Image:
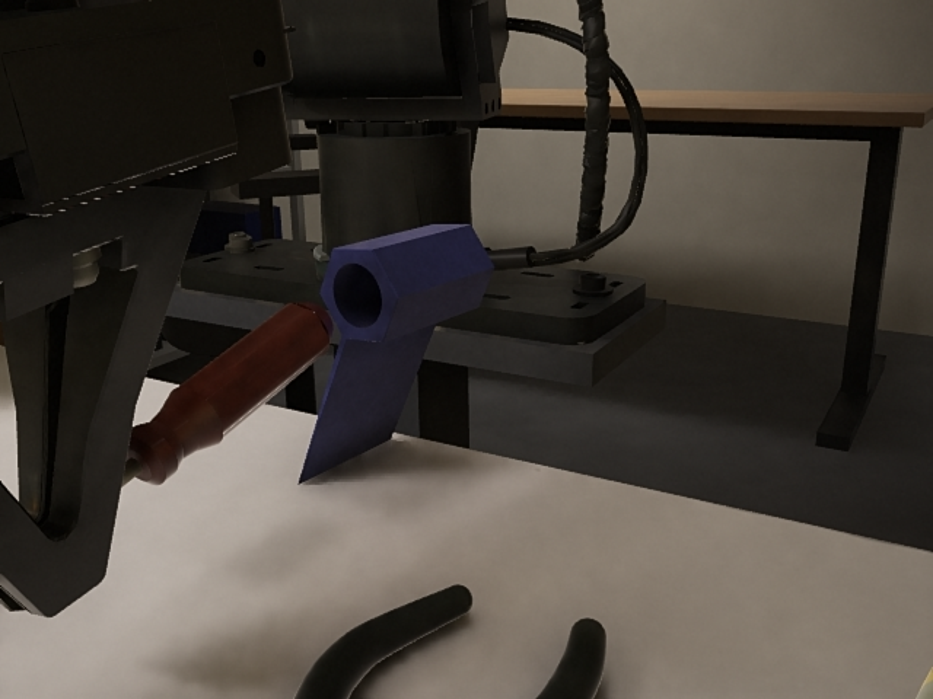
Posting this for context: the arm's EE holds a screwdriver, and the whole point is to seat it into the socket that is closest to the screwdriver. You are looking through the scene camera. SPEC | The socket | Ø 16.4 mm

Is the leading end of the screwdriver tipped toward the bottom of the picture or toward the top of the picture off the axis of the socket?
up

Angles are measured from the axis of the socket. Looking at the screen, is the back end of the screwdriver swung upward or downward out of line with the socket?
downward

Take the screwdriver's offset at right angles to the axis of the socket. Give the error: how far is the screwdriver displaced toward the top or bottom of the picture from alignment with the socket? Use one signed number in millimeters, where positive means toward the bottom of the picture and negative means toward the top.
+2.6 mm

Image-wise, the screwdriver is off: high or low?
Low

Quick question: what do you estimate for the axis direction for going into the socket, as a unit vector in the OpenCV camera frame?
[0.60, -0.25, 0.76]

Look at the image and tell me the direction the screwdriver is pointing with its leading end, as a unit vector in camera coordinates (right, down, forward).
[0.49, -0.50, 0.72]

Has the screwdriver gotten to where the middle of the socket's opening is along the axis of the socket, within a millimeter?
no

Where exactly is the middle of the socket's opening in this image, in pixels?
(357, 295)

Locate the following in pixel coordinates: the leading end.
(318, 318)

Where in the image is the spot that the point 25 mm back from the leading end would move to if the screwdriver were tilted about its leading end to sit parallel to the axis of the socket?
(237, 344)

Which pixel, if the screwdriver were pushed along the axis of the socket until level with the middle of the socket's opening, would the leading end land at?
(349, 309)

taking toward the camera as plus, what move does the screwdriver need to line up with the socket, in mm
+4.0 mm

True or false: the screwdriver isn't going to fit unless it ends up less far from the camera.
True
